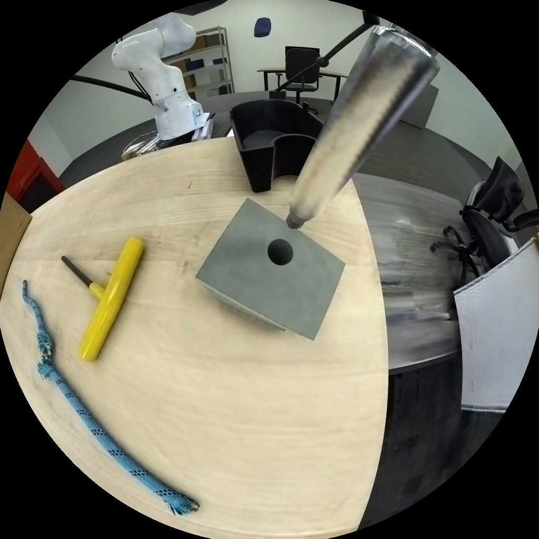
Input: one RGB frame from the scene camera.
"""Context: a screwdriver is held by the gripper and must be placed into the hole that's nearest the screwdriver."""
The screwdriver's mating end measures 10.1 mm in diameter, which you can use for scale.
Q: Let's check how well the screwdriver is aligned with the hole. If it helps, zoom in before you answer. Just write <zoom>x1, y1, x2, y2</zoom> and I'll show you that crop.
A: <zoom>210, 160, 340, 290</zoom>
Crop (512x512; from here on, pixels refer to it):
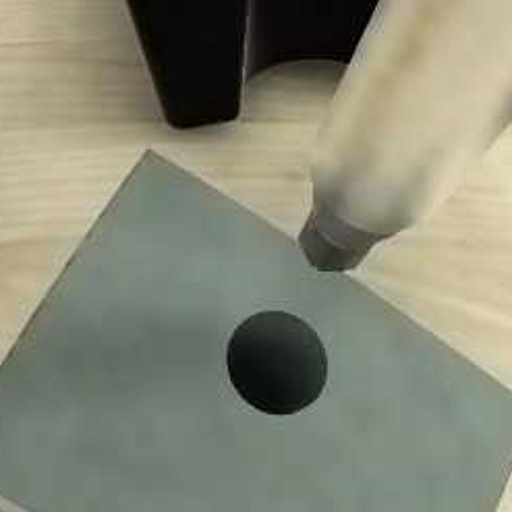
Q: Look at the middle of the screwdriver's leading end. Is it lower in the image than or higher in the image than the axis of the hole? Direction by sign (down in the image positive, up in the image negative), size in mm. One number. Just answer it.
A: -4.8
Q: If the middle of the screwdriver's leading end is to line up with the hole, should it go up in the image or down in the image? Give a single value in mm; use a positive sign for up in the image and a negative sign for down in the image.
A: -4.8
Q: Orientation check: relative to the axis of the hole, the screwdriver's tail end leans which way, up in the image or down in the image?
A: Up
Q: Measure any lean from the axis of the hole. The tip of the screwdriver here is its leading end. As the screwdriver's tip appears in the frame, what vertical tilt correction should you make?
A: Tip tilted up
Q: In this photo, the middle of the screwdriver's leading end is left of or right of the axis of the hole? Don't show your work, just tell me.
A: Left
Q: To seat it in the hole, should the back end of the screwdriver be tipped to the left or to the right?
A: right
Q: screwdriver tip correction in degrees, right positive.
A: -8
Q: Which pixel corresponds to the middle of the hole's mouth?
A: (278, 362)
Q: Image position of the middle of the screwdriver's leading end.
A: (320, 259)
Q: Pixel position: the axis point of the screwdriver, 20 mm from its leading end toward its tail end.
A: (402, 132)
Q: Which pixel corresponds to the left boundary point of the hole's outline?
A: (226, 358)
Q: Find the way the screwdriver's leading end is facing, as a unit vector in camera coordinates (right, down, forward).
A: [-0.17, 0.21, 0.96]
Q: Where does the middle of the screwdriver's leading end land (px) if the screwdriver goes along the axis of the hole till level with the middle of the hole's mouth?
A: (252, 318)
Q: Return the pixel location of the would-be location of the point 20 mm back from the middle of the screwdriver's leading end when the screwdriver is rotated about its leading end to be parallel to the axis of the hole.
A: (439, 157)
